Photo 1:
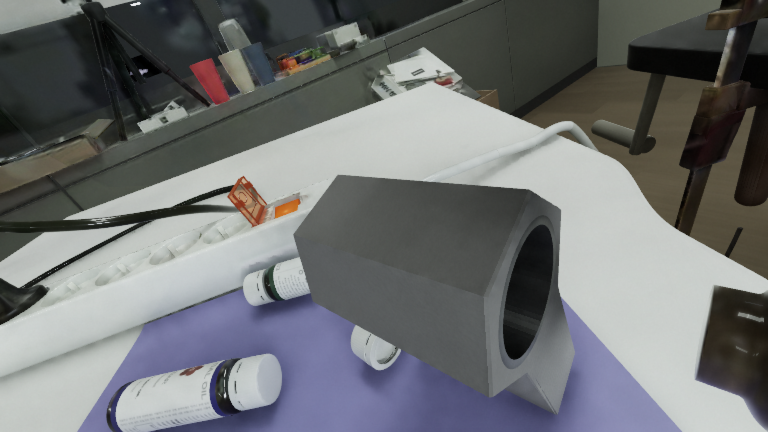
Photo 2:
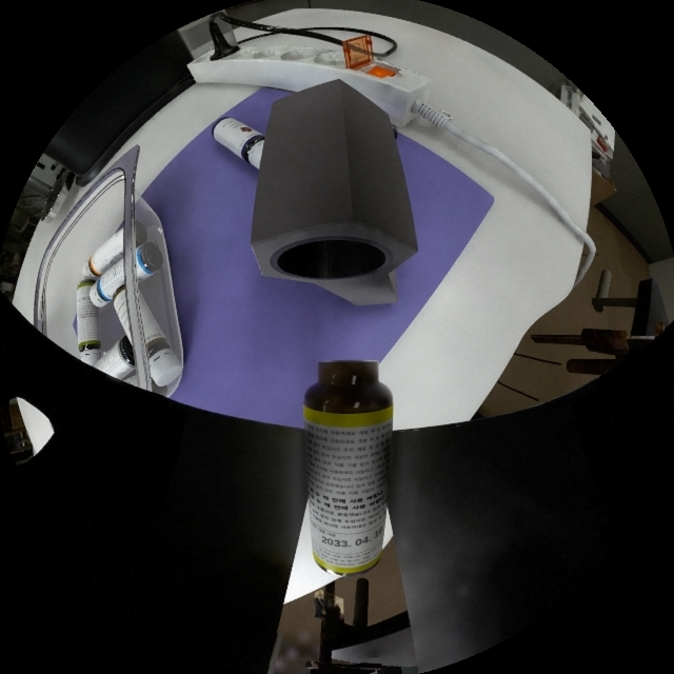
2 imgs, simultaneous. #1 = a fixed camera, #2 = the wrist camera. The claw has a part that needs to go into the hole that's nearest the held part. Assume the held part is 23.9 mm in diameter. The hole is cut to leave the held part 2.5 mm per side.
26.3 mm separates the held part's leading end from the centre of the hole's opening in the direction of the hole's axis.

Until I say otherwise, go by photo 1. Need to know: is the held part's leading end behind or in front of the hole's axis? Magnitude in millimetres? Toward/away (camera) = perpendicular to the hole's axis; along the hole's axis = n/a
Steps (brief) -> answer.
Photo 1: leading end at (704, 331), hole at (531, 291)
Photo 2: leading end at (348, 361), hole at (331, 263)
Let g be the gap along the axis, d the offset away from photo 1's camera, and s the offset downward in photo 1
s ≈ -1.4 mm
In photo 1 it looks 26.3 mm out along the axis: 0.96 g + 0.26 d = 26.3
In photo 2 it looks 3.4 mm across the axis (right is positive): 0.68 d - 0.73 s = 3.4
Solving: g = 26.4 mm, d = 3.5 mm
Final answer: Behind, 3.5 mm
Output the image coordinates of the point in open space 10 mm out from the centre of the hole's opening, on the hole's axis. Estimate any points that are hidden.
(585, 306)
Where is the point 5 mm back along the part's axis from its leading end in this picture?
(749, 344)
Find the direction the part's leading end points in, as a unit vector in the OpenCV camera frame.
[-0.71, -0.15, 0.69]
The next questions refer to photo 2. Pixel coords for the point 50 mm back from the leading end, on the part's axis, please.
(347, 516)
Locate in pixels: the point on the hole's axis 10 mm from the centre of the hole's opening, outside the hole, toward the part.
(333, 299)
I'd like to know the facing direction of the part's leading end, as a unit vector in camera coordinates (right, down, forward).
[-0.01, -1.00, 0.05]
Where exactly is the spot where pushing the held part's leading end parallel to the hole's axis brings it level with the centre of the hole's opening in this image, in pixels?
(344, 264)
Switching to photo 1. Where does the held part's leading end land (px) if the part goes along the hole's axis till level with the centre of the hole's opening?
(537, 286)
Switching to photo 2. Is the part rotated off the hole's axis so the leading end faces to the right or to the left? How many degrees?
Right, 2°
